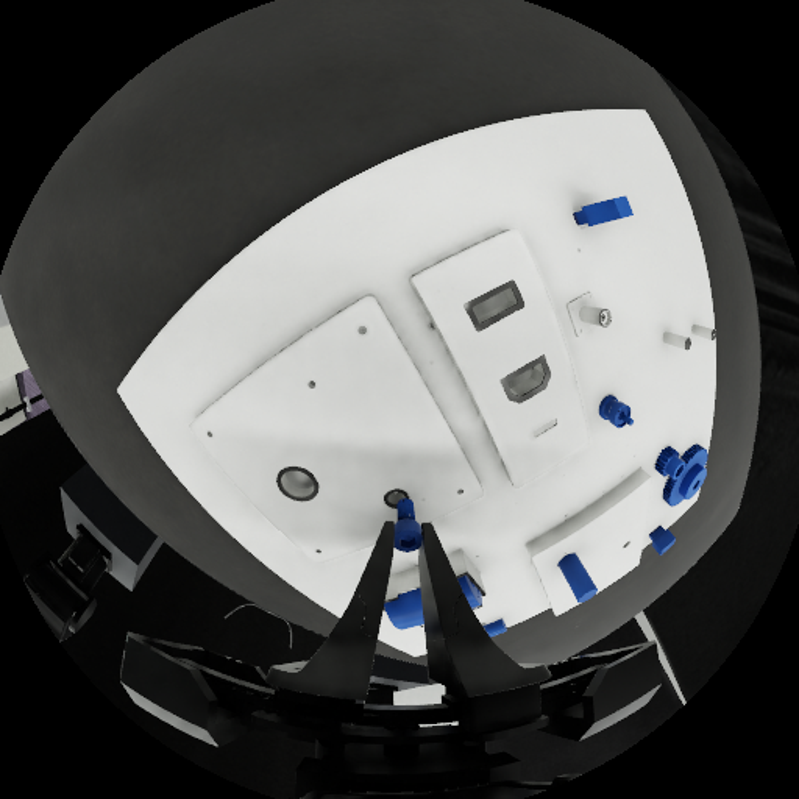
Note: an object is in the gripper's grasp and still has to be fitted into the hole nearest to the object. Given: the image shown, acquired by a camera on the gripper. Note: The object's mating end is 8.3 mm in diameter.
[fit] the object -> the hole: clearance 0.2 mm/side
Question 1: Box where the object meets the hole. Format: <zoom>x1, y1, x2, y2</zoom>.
<zoom>320, 420, 480, 580</zoom>
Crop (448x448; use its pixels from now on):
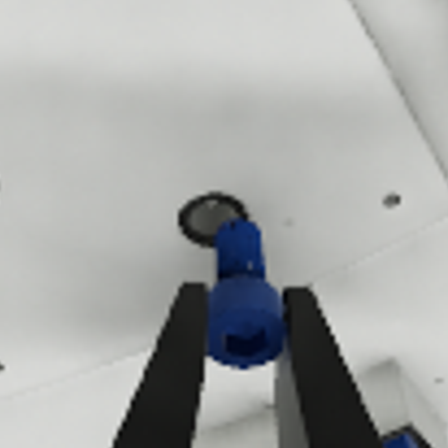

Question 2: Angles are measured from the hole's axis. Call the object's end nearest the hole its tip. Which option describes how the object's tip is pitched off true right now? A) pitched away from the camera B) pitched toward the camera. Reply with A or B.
A

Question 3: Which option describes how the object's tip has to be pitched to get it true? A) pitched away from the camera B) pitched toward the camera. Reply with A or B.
B

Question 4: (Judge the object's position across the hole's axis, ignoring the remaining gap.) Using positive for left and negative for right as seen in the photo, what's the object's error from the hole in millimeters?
-4.1 mm

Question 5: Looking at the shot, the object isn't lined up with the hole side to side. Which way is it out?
Right

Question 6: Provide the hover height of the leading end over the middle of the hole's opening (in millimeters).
0.8

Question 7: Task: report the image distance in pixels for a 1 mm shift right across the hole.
5.7

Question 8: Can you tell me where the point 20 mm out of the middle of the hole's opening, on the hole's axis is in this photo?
(219, 301)

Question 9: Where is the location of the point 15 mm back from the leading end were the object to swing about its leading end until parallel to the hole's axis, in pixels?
(244, 294)

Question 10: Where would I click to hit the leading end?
(237, 235)

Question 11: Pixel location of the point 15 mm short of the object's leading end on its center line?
(241, 285)

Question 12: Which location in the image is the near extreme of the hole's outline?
(211, 202)

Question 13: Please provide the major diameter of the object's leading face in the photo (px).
46

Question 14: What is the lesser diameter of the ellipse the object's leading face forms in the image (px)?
37

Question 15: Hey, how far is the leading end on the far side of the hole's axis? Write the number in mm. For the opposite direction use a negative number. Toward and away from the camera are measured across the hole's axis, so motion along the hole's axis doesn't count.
3.2

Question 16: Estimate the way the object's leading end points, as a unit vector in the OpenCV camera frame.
[-0.03, -0.23, 0.97]

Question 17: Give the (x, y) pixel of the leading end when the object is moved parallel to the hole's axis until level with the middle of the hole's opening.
(237, 232)

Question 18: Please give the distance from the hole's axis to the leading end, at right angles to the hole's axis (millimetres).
5.2
